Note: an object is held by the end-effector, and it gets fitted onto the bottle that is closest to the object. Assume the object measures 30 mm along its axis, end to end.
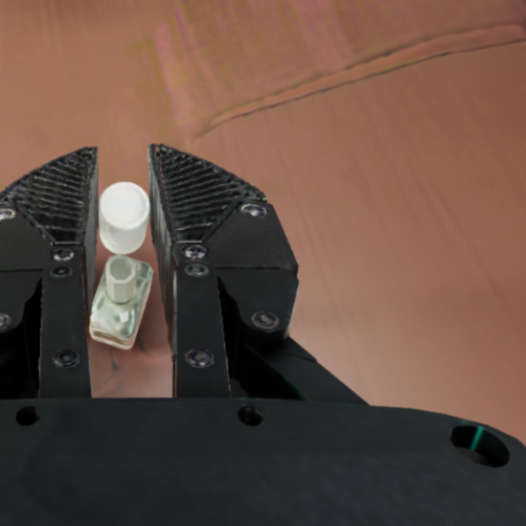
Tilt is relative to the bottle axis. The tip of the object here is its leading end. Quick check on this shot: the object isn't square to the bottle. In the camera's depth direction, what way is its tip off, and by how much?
Away from the camera, 7°
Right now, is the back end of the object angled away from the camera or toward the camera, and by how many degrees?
Toward the camera, 7 degrees
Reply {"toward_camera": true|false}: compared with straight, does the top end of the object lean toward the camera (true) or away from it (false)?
{"toward_camera": true}
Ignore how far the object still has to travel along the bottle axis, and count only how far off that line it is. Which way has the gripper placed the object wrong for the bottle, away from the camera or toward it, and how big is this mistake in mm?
Away from the camera, 5.6 mm.
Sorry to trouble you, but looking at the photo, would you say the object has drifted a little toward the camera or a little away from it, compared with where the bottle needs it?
away
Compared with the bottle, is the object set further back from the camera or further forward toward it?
Further back
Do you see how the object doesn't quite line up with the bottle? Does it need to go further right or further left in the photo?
It needs to go further left.
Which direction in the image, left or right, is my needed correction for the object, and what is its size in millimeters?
Left, 0.6 mm
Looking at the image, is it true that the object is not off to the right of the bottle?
No
